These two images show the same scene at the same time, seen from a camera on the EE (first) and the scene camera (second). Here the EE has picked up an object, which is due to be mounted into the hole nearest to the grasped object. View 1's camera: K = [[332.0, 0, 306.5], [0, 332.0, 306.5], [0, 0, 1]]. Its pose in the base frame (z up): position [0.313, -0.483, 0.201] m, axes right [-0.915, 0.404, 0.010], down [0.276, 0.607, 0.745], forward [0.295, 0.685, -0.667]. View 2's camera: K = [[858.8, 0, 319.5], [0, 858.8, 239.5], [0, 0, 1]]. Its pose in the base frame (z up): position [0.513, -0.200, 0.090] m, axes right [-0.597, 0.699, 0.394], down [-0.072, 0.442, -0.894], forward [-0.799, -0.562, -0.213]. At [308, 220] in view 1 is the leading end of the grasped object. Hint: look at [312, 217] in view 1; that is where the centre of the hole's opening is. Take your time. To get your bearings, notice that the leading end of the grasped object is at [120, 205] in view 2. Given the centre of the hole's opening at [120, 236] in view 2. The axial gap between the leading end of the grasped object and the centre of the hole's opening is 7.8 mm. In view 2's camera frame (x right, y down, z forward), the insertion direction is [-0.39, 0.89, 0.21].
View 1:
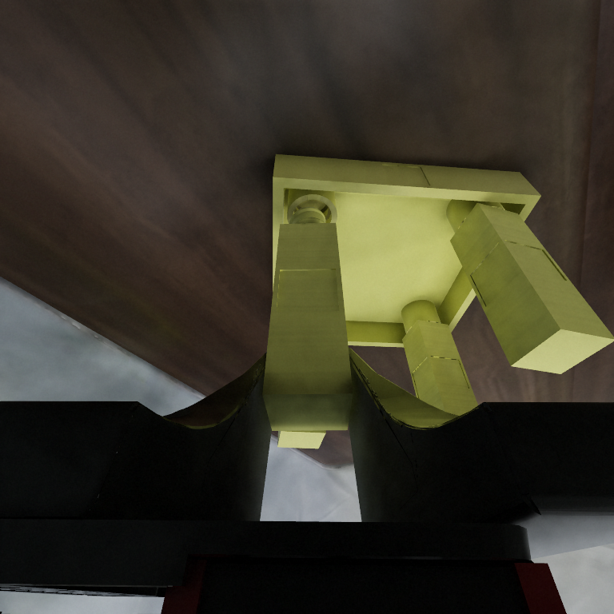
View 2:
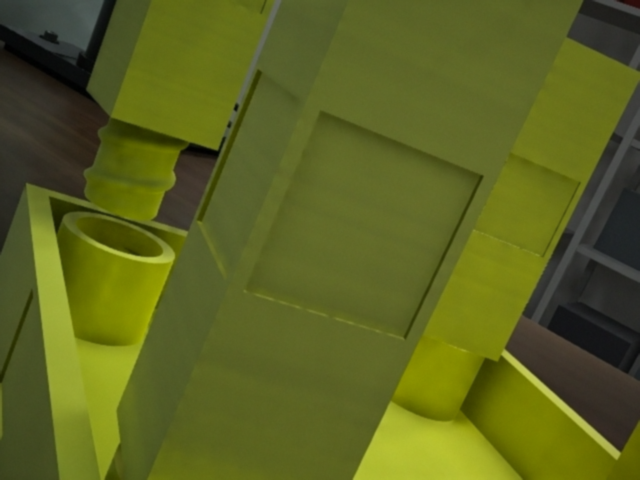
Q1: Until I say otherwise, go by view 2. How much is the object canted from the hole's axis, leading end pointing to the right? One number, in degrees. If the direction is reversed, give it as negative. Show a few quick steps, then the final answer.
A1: Leading end at [120, 205]
50 mm back along its center line: [182, 32]
If it were straight, that would be at [185, 33]
The difference has a component of 3.3 px to the left
At about 3.91 px/mm, that's 3.3 / 3.91 = 0.8 mm
Its back end leans asin(0.8 / 50) = 1° that way, so its leading end points to the right
Final answer: 1

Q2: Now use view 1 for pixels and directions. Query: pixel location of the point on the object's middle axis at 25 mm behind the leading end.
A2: [308, 245]

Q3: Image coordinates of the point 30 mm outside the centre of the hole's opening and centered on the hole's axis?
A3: [313, 246]

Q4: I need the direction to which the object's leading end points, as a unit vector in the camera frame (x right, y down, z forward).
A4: [0.00, -0.74, 0.68]

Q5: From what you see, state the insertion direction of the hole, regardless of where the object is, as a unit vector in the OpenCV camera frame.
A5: [-0.01, -0.75, 0.67]

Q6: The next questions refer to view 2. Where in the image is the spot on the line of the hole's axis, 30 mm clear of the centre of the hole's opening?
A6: [158, 136]

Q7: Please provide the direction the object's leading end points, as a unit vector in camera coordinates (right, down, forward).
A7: [-0.38, 0.90, 0.21]

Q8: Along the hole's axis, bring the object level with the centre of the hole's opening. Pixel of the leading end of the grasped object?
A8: [110, 231]

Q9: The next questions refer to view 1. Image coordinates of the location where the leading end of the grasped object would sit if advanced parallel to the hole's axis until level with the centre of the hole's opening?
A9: [308, 213]

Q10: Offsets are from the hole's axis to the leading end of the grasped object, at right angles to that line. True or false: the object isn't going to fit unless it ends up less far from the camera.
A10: False

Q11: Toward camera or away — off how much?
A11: 2.8 mm toward the camera.
